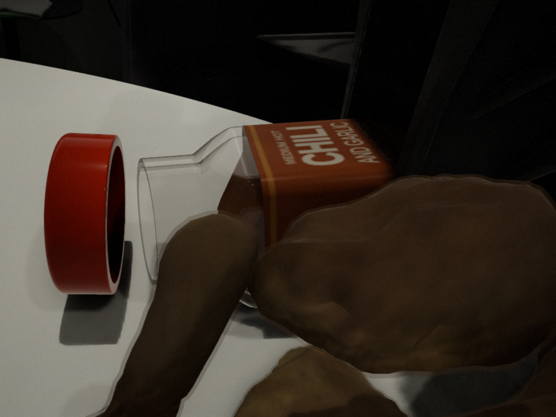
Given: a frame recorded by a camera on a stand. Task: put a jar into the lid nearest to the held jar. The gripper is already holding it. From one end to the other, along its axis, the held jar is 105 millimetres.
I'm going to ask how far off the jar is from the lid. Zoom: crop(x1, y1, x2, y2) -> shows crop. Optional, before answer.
crop(50, 87, 380, 417)
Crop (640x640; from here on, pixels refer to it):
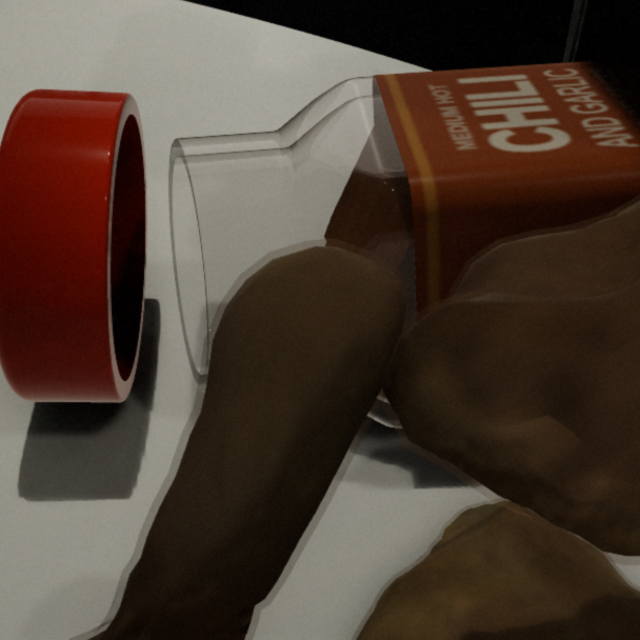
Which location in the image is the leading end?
(189, 265)
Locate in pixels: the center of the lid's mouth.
(129, 247)
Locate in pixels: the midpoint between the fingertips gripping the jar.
(611, 213)
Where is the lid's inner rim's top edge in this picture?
(133, 114)
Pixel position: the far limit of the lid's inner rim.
(143, 248)
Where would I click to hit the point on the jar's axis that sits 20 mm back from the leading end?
(322, 251)
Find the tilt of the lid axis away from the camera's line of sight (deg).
83
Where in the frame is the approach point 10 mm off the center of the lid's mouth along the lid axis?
(200, 248)
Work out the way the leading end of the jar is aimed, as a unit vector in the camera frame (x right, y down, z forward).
[-0.98, 0.10, -0.16]
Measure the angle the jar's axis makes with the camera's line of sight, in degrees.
84
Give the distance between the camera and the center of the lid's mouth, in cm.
13.8 cm
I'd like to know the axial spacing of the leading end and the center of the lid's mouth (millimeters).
8
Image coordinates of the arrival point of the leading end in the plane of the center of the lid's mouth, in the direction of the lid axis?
(131, 263)
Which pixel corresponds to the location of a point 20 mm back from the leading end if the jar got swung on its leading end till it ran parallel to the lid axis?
(322, 267)
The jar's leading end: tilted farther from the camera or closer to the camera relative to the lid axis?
Farther
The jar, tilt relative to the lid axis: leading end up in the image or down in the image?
Down
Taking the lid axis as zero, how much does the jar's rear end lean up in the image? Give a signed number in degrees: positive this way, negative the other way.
7
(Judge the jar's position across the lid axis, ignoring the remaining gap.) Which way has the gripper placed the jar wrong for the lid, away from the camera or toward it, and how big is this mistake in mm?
Away from the camera, 3 mm.
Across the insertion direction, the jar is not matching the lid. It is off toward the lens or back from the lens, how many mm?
Back from the lens, 3 mm.
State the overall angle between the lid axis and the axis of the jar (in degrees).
8
